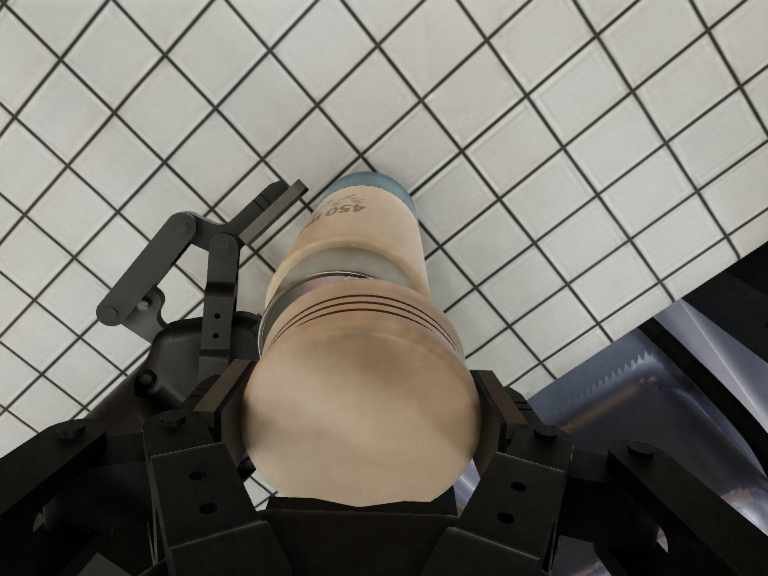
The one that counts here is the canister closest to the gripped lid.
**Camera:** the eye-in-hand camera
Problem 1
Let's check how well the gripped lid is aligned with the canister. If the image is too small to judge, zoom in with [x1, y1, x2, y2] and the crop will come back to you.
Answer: [200, 186, 590, 576]
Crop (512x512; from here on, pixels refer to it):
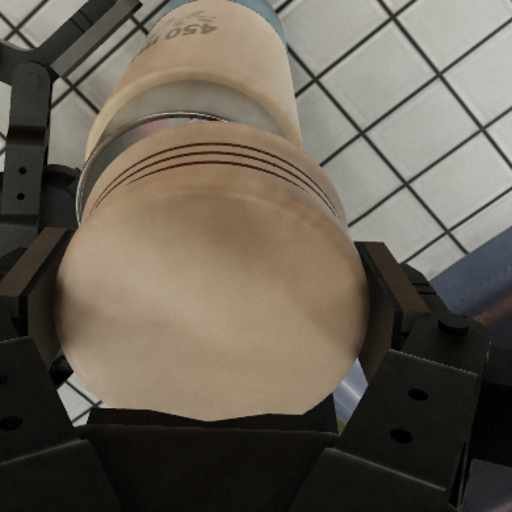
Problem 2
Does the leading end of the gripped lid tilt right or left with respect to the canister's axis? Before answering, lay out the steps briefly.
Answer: Leading end at (215, 243)
30 mm back along its center line: (211, 323)
If it were straight, that would be at (206, 323)
The difference has a component of 5.3 px right
At about 4.95 px/mm, that's 5.3 / 4.95 = 1.1 mm
Its back end leans asin(1.1 / 30) = 2° that way, so its leading end points left
So: left
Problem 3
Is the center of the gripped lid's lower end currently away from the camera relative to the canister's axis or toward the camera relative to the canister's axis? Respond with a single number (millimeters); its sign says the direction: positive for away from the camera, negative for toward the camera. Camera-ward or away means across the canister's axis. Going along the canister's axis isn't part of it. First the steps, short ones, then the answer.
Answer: Leading end at (215, 243), canister at (186, 215)
Gap along the axis ≈ 8.3 mm
Pushed straight on, it lands at (217, 226)
Its miss has a component of 6.1 px away from the camera
Scale that way ≈ 3.42 px/mm
Offset = 6.1 / 3.42 = 1.8 mm
So: 1.8
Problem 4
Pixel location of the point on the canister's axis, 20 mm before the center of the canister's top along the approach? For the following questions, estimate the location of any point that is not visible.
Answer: (177, 259)
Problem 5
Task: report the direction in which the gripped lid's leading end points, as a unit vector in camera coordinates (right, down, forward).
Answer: [-0.02, -0.38, 0.92]
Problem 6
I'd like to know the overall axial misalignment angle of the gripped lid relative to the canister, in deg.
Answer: 2 degrees
